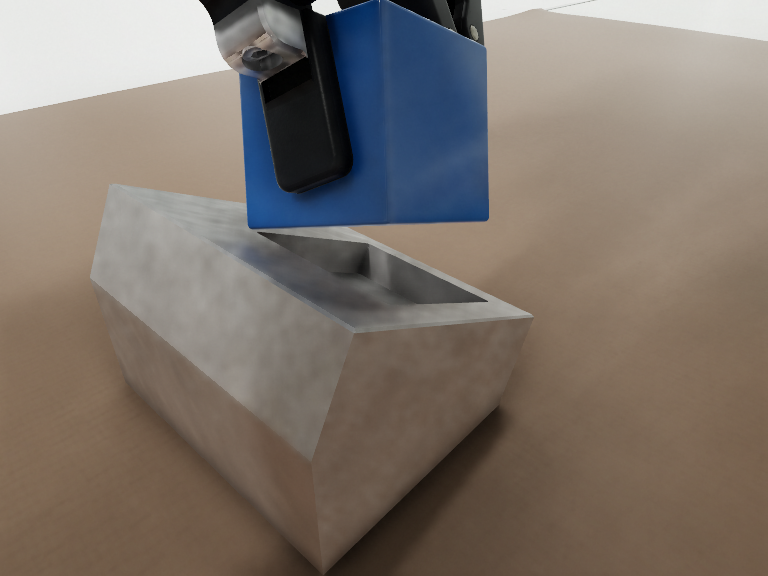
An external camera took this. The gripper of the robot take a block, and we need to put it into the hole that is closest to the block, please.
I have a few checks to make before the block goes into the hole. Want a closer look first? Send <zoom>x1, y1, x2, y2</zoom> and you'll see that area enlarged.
<zoom>160, 0, 630, 470</zoom>
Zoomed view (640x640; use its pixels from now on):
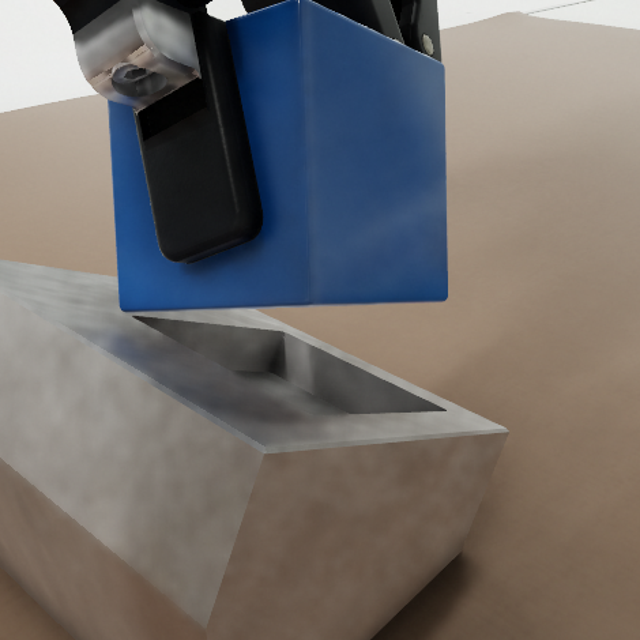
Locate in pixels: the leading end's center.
[288, 307]
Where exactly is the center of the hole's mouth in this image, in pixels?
[294, 364]
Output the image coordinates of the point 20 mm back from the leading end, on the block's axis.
[284, 208]
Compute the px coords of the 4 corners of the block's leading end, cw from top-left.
[116, 313], [311, 306], [450, 302], [272, 308]
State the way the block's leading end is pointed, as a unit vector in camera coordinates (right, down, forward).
[0.03, 0.99, 0.10]
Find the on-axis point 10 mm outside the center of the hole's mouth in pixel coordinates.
[309, 322]
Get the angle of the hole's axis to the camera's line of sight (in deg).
78.3
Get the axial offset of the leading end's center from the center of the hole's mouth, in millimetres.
13
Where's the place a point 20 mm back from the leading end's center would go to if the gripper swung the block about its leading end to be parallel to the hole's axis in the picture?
[318, 213]
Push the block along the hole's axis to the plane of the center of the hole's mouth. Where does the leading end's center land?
[269, 366]
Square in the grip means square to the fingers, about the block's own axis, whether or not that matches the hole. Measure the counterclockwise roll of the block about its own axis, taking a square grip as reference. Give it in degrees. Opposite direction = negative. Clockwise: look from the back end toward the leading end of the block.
-0.5
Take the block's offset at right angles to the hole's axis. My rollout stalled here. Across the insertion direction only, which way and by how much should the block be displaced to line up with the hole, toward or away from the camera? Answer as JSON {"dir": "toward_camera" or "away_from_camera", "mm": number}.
{"dir": "away_from_camera", "mm": 10}
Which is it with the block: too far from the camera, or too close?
Too close to the camera, 10 mm.
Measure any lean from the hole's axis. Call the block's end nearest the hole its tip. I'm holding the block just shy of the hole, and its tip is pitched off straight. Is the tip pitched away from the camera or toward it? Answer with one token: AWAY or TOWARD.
TOWARD
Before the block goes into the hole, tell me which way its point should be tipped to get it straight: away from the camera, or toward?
Away
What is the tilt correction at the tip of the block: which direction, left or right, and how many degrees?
Left, 20.3°
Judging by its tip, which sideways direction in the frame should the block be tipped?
Left
